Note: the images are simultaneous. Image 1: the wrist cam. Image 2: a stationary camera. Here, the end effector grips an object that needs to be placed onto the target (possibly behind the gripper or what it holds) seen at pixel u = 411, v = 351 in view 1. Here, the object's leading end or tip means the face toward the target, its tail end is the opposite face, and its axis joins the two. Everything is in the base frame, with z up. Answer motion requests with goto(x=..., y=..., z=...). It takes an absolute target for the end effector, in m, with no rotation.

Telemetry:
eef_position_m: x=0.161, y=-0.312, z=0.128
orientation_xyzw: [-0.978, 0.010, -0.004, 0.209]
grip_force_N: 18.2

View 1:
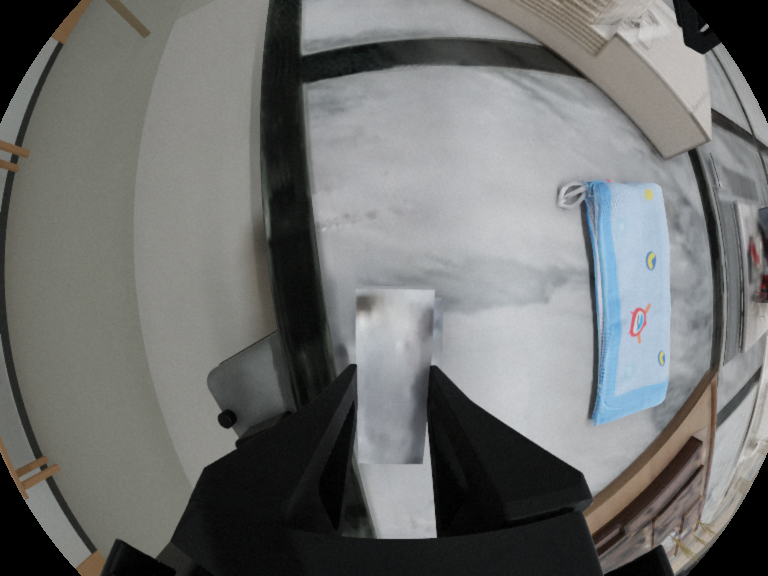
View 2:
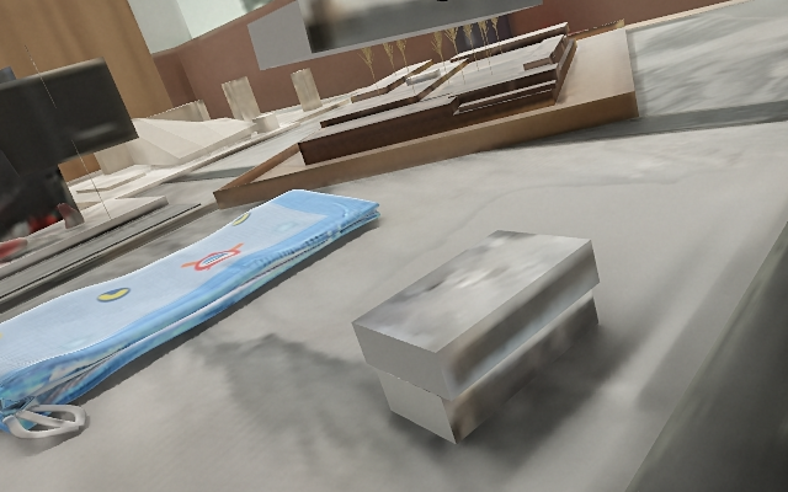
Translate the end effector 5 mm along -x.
goto(x=0.156, y=-0.312, z=0.128)
